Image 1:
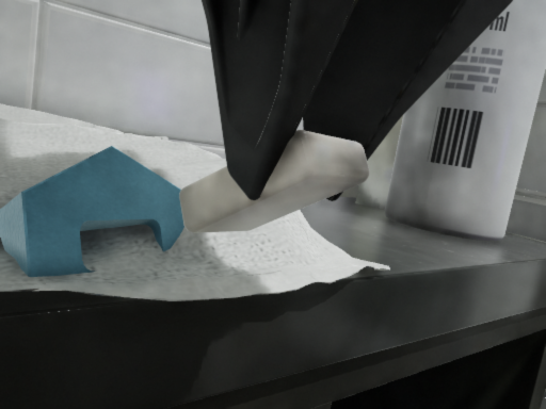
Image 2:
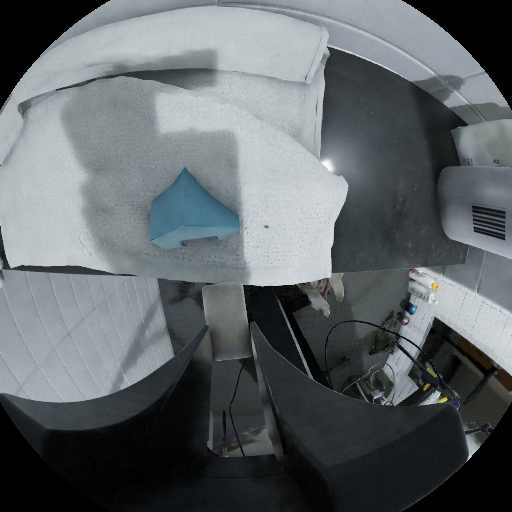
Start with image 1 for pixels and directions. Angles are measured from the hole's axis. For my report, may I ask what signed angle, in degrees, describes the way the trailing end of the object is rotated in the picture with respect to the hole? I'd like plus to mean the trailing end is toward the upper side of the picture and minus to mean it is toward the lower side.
+2°
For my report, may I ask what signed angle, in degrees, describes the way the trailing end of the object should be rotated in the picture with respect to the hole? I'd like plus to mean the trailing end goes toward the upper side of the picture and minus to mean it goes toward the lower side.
-2°
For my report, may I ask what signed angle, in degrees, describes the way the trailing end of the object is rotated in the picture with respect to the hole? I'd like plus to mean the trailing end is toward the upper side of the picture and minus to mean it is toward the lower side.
+2°
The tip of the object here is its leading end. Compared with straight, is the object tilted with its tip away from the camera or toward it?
It's tilted with its tip toward the camera.
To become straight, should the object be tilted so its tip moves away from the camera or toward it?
It should be tilted so its tip moves away from the camera.
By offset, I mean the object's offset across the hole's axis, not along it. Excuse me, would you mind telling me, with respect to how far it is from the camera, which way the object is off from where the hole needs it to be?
Too far from the camera
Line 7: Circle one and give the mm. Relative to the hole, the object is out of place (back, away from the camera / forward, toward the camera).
Back, away from the camera, 14 mm
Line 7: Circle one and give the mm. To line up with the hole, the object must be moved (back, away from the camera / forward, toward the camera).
Forward, toward the camera, 14 mm
